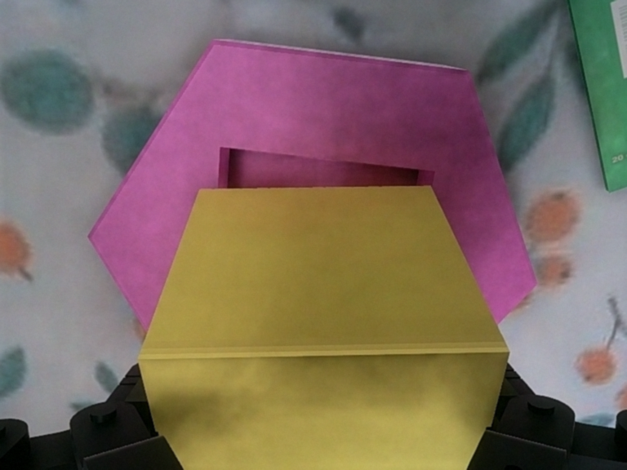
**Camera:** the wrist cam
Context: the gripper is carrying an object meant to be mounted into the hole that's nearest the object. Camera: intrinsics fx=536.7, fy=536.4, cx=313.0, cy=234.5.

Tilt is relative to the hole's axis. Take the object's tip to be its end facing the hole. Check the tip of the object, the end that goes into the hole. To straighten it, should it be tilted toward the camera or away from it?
Away from it
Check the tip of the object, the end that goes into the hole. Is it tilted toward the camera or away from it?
Toward the camera
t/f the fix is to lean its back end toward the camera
true
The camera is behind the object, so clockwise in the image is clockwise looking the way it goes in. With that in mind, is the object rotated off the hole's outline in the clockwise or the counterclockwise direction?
It's rotated off in the counterclockwise direction.
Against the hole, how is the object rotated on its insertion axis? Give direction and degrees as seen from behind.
Anticlockwise 7.2°
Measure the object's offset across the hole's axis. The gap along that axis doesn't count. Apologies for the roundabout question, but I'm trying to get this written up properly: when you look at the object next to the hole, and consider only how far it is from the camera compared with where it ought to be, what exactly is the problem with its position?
It's too far from the camera
